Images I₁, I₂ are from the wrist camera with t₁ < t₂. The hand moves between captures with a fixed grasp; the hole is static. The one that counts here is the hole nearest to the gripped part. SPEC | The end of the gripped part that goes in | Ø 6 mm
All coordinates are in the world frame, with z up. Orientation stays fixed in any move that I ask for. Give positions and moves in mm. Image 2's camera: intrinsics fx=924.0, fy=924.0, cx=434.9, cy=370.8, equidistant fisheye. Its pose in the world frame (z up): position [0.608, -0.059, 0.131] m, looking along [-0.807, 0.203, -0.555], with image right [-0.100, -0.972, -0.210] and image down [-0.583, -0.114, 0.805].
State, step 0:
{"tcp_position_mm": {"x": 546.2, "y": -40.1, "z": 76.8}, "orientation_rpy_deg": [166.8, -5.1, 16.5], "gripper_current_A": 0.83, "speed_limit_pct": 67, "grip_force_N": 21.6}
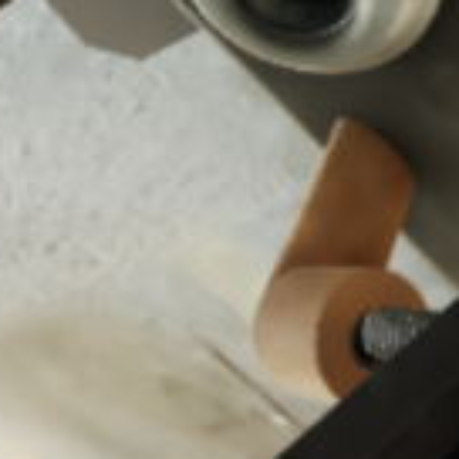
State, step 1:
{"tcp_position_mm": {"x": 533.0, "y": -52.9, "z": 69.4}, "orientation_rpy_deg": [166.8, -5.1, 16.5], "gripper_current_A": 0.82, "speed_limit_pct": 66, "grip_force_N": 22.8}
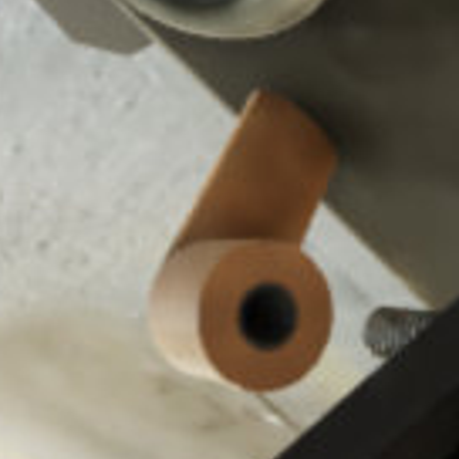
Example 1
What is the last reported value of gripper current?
0.82 A
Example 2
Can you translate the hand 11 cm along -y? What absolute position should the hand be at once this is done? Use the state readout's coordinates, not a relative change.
{"x": 533.0, "y": -162.9, "z": 69.4}
